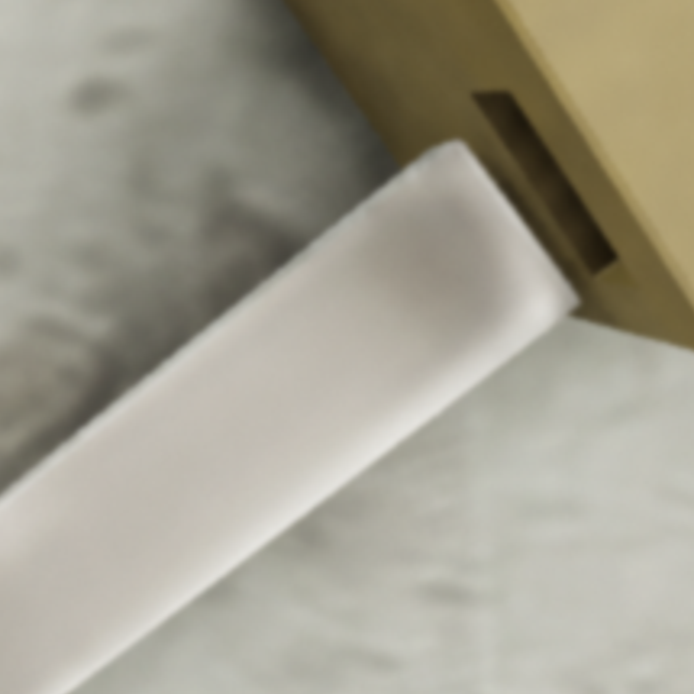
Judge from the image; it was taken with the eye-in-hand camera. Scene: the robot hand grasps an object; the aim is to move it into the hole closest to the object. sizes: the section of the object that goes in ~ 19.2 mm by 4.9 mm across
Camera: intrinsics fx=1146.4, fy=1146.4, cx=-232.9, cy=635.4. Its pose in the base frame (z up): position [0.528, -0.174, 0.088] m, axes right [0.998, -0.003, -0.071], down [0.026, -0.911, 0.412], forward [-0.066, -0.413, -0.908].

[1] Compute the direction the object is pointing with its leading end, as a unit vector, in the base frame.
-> [0.73, 0.68, -0.05]

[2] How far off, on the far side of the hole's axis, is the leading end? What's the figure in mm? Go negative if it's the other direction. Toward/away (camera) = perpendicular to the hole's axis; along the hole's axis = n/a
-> 8.0

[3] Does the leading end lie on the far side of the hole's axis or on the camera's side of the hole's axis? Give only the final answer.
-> Far side

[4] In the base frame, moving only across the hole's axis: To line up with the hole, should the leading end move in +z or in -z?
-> +z

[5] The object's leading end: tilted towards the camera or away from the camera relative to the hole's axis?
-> Away

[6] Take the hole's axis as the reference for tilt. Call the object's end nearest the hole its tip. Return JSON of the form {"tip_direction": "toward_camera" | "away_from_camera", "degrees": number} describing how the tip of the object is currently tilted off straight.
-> {"tip_direction": "away_from_camera", "degrees": 3}

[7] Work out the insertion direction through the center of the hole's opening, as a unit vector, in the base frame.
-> [0.72, 0.69, 0.00]

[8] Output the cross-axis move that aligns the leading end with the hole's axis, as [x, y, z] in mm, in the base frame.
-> [-2.0, 2.1, 7.4]

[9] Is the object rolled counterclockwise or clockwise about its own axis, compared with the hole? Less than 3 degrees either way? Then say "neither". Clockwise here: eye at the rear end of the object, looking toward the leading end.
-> Counterclockwise

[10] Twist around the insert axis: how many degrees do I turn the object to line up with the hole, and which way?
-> 8°, clockwise

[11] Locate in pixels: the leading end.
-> [512, 220]

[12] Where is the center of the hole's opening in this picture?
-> [554, 190]

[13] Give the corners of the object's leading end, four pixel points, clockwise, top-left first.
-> [438, 141], [462, 134], [587, 301], [558, 301]

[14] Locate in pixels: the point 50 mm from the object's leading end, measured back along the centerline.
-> [66, 569]

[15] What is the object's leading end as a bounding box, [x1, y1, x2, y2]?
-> [438, 134, 587, 301]

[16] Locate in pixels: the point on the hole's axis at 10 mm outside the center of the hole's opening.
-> [445, 275]

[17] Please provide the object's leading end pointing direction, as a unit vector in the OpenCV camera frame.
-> [0.73, -0.62, -0.28]

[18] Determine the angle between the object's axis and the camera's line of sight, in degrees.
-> 70 degrees

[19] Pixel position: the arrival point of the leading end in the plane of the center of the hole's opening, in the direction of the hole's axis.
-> [525, 210]

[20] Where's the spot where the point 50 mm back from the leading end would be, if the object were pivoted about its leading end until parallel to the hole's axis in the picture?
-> [67, 566]

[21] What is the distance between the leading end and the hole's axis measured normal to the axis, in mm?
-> 8.0 mm
